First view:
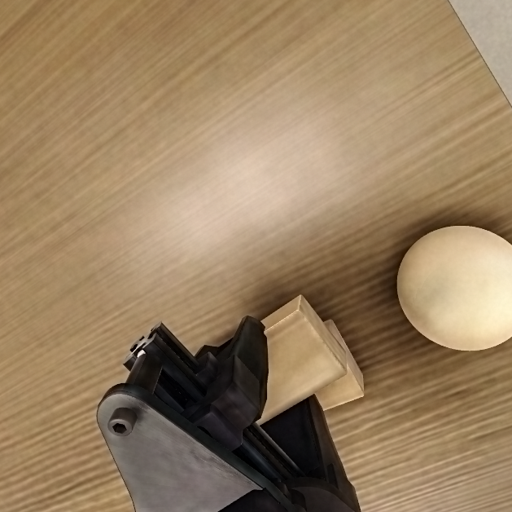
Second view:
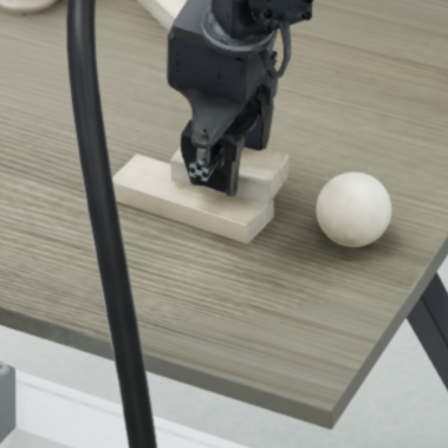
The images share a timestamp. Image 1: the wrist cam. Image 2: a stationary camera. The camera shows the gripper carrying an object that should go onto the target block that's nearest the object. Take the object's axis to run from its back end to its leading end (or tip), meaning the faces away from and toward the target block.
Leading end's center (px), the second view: [229, 178]

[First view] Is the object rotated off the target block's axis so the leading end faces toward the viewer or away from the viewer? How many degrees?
Away, 2°

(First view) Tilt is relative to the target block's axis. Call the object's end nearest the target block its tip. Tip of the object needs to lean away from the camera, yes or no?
No
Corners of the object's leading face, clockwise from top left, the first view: [186, 370], [301, 293], [347, 352], [229, 423]
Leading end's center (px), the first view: [263, 361]

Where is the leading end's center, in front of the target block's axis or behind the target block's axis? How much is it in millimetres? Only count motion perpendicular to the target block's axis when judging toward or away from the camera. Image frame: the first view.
In front, 23 mm
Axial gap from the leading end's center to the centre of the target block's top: 2 mm
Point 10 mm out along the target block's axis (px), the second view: [189, 174]

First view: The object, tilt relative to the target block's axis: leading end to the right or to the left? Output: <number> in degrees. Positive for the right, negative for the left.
-1
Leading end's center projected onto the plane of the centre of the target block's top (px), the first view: [264, 358]
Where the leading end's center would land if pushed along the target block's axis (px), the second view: [229, 181]
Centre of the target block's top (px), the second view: [190, 188]
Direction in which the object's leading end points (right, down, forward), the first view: [0.15, -0.21, 0.97]
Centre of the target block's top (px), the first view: [250, 403]
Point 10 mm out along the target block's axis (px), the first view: [245, 420]

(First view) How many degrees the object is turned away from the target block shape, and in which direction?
8° counterclockwise
